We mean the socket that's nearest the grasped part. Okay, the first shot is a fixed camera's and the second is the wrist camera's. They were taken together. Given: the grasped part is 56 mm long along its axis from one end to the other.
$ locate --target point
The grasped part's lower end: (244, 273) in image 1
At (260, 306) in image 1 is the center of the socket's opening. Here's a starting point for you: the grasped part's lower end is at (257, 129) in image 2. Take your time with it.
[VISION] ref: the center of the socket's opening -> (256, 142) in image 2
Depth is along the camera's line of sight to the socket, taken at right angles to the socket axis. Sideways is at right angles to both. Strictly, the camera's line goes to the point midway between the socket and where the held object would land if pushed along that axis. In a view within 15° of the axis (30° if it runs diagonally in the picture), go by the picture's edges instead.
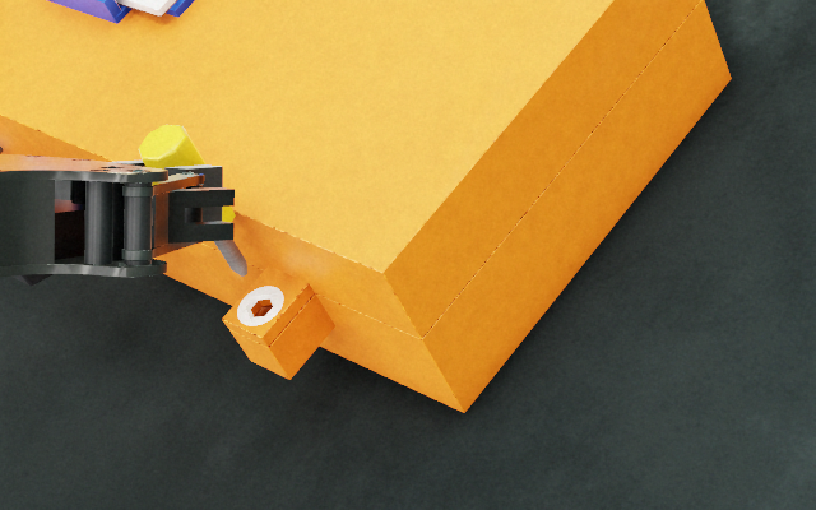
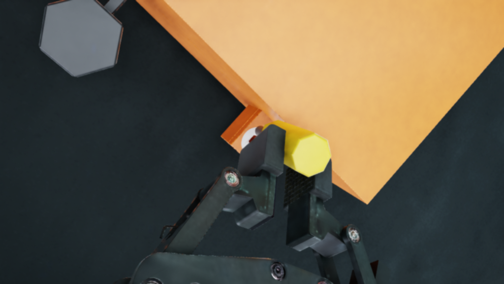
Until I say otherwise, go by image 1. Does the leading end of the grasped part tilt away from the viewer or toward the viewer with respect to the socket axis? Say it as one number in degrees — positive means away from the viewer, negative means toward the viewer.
-1
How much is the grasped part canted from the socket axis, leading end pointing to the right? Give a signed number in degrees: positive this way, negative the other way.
-1
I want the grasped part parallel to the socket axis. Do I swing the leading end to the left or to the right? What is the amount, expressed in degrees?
1° right
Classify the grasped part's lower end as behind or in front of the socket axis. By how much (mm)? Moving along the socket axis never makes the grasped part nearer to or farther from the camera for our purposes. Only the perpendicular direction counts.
7.8 mm behind
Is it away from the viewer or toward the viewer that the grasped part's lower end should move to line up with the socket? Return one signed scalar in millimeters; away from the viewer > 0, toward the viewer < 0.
-7.8
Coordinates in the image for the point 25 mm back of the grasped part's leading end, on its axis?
(208, 216)
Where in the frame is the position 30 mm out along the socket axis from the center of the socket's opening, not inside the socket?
(216, 240)
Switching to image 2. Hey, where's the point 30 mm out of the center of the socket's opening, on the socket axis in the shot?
(279, 158)
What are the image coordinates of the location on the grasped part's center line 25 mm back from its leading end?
(277, 139)
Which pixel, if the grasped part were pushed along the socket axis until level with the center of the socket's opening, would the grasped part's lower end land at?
(252, 127)
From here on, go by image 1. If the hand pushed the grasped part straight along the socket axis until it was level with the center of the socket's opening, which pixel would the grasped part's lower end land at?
(254, 288)
